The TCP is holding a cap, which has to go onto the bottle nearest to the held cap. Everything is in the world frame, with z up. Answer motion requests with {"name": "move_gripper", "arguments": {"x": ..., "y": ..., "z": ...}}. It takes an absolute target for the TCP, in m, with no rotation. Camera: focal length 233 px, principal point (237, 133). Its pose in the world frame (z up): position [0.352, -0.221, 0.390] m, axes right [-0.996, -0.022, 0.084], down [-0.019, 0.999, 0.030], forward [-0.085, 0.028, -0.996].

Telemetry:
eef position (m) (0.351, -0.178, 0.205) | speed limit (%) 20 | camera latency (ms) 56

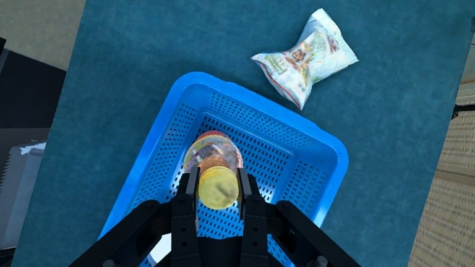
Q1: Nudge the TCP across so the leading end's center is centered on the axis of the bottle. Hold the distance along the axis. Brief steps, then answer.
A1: Now at (0.351, -0.178, 0.205)
Move by (0.004, -0.002, 0.000)
x: 0.351 + 0.004 = 0.355
y: -0.178 - 0.002 = -0.180
z: 0.205 + 0.000 = 0.205
Answer: {"name": "move_gripper", "arguments": {"x": 0.355, "y": -0.180, "z": 0.205}}
